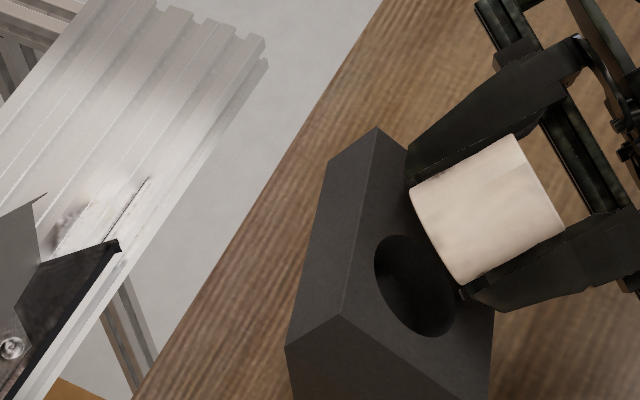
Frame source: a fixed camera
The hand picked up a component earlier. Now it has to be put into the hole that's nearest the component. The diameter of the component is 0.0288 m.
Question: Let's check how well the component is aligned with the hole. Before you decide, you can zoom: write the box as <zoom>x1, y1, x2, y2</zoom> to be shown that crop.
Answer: <zoom>230, 70, 560, 400</zoom>
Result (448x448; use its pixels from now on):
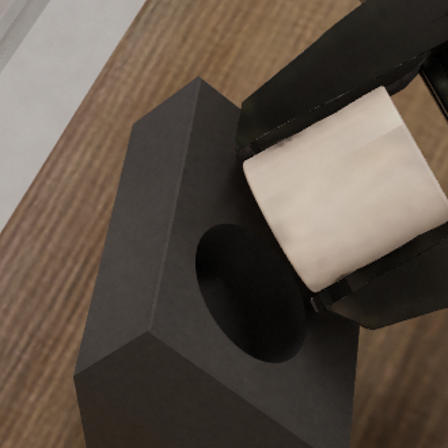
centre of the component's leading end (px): (278, 227)
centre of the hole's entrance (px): (252, 292)
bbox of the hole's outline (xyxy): [195, 223, 305, 363]
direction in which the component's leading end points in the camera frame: [-0.86, 0.48, 0.16]
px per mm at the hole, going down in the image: 5.1
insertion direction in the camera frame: [-0.65, 0.46, 0.61]
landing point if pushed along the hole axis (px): (237, 253)
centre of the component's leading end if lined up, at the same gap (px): (293, 267)
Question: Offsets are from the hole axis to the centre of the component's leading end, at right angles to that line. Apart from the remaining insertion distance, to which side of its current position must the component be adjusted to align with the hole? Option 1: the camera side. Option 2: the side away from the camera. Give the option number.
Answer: 1
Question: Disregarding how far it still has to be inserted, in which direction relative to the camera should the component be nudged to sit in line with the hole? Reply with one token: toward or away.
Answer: toward
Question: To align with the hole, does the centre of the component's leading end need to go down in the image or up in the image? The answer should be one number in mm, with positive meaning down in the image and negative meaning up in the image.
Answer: 8.0
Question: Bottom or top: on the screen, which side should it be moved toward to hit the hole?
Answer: bottom
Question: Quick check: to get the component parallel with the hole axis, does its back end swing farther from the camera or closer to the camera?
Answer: closer
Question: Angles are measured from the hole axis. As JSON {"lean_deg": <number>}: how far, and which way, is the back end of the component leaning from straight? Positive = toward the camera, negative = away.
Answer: {"lean_deg": -28}
